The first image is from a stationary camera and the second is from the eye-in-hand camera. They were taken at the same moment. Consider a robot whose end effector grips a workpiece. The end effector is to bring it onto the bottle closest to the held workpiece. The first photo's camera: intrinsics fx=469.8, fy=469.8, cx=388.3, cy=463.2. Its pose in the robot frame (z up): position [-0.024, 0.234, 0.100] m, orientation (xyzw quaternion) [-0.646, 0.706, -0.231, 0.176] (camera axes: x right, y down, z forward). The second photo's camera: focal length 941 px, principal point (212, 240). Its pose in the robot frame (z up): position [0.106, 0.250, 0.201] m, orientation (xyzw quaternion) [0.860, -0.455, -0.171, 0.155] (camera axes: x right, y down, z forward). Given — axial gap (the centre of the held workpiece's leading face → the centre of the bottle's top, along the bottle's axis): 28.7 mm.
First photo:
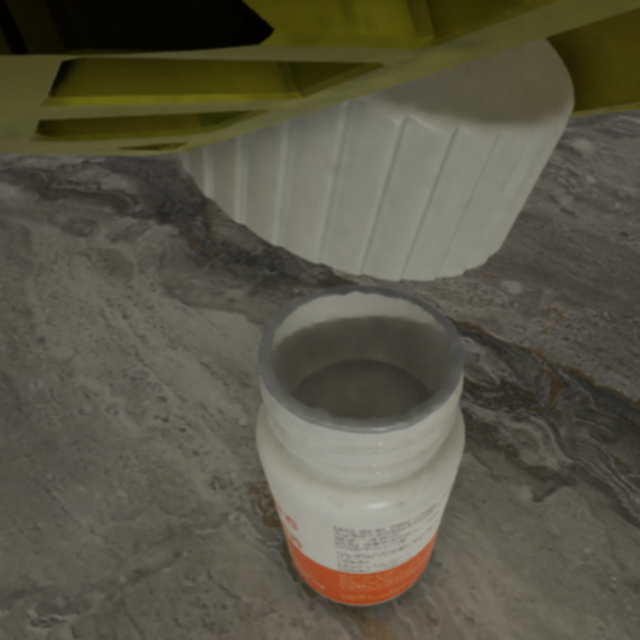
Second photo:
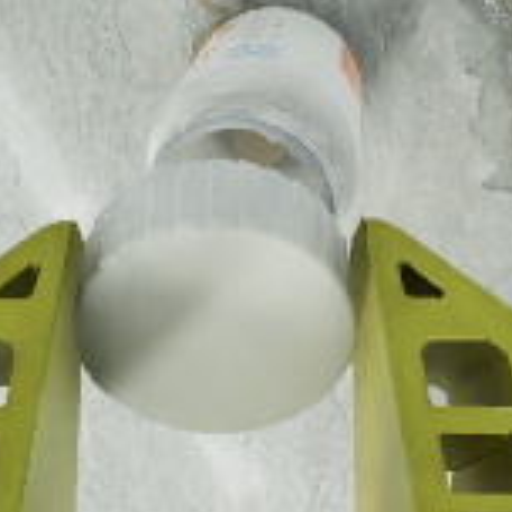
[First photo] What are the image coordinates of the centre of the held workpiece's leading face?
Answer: (355, 160)
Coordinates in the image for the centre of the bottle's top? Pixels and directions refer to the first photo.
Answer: (362, 347)
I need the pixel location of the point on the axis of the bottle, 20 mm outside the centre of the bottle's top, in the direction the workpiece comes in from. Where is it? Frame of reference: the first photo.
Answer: (362, 236)
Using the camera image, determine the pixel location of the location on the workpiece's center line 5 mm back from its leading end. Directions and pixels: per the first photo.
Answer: (365, 116)
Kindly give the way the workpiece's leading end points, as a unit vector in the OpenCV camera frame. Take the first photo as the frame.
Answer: [-0.28, 0.47, 0.83]
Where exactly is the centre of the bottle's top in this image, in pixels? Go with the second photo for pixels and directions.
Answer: (237, 210)
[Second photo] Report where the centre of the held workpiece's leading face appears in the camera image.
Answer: (215, 272)
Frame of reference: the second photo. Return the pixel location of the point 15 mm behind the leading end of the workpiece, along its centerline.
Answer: (215, 338)
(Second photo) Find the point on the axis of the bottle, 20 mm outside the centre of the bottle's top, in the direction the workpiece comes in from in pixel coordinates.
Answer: (222, 258)
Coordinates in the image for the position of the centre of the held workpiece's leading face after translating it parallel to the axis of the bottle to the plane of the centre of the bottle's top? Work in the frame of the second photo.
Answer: (239, 201)
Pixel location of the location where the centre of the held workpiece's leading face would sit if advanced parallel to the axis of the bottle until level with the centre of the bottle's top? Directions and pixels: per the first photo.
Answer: (357, 340)
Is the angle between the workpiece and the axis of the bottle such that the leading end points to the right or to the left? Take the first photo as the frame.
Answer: left
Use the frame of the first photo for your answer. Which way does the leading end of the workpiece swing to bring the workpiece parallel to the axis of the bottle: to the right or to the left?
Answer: right
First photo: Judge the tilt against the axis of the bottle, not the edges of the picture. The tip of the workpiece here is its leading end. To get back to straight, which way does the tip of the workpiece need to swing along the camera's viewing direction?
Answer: Toward the camera
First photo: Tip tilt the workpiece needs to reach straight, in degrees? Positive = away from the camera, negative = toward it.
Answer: -5°
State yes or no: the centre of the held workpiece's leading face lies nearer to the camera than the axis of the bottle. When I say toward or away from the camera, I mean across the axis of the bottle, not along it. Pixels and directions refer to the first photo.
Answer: no
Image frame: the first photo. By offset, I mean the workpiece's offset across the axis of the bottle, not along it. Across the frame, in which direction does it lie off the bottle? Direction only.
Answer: left
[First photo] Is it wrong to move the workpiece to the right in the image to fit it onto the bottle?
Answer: No
